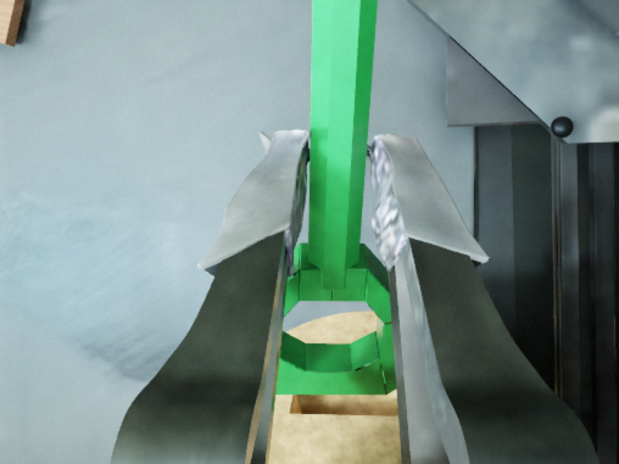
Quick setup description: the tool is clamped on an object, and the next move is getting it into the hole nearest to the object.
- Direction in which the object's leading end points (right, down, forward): [-0.02, 0.83, 0.55]
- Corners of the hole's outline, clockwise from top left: [295, 383], [425, 385], [425, 417], [288, 413]
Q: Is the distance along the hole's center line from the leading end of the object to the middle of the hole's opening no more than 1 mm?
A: No
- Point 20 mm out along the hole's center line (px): [350, 352]
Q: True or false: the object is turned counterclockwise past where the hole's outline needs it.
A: True
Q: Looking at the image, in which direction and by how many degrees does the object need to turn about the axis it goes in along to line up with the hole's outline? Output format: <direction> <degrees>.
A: clockwise 9
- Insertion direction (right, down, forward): [0.14, 0.83, 0.55]
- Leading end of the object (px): [327, 380]
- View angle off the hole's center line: 42°
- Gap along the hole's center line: 18.2 mm
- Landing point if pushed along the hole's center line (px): [335, 423]
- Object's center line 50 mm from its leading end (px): [334, 231]
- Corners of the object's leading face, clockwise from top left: [265, 365], [387, 366], [392, 395], [263, 395]
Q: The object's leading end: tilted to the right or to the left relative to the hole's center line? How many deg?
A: Left, 9°
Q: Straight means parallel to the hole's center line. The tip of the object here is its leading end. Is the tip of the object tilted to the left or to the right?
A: The tip is tilted to the left.
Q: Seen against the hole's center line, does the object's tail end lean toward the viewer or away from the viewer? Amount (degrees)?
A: Toward, 1°
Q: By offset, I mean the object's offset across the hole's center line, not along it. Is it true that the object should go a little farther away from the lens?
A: Yes
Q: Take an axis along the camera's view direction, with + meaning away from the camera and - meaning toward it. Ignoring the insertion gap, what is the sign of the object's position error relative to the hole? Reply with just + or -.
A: -
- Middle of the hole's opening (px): [357, 399]
